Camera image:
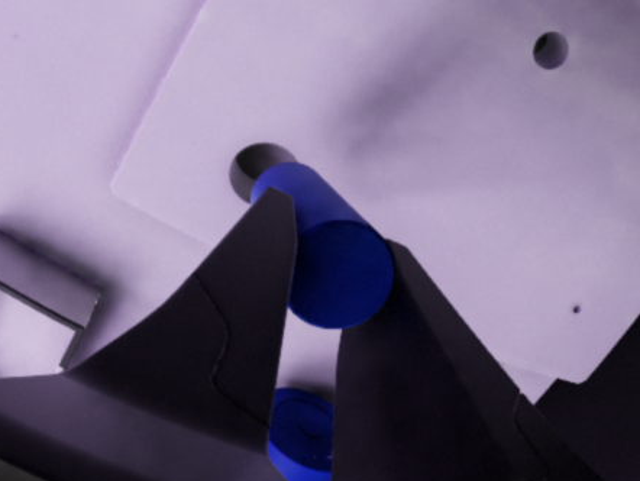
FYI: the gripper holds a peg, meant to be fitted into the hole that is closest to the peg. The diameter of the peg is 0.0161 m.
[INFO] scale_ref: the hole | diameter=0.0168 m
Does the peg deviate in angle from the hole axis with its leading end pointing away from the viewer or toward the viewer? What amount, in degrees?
15 degrees away

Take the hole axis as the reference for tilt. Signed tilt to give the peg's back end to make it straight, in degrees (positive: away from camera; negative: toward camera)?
+15°

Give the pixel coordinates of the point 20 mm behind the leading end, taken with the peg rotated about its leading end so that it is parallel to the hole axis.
(289, 249)

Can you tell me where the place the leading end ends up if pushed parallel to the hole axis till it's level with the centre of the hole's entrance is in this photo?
(289, 163)

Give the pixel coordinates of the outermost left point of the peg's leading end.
(250, 198)

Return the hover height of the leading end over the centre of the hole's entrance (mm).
18.6

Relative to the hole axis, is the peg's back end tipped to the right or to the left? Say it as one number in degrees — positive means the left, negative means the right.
-7

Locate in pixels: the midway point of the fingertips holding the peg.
(311, 236)

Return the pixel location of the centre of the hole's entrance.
(265, 176)

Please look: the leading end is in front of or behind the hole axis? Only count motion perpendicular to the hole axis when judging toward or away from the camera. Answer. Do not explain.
In front

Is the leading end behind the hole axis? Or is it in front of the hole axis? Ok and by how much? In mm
3.7 mm in front

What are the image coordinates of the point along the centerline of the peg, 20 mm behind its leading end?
(304, 223)

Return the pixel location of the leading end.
(289, 199)
